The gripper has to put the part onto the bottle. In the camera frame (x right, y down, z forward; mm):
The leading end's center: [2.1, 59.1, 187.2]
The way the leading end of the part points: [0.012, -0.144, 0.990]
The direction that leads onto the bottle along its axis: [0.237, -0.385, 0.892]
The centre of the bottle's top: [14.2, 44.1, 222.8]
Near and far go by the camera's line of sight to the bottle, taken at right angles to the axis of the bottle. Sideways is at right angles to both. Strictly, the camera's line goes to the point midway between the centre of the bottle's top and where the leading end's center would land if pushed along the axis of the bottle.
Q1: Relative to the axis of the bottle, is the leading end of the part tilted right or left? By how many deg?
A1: Left, 9°

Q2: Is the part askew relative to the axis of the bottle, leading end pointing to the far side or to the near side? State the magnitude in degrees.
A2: Far side, 18°

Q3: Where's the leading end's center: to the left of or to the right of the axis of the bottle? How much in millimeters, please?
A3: Left, 2.7 mm
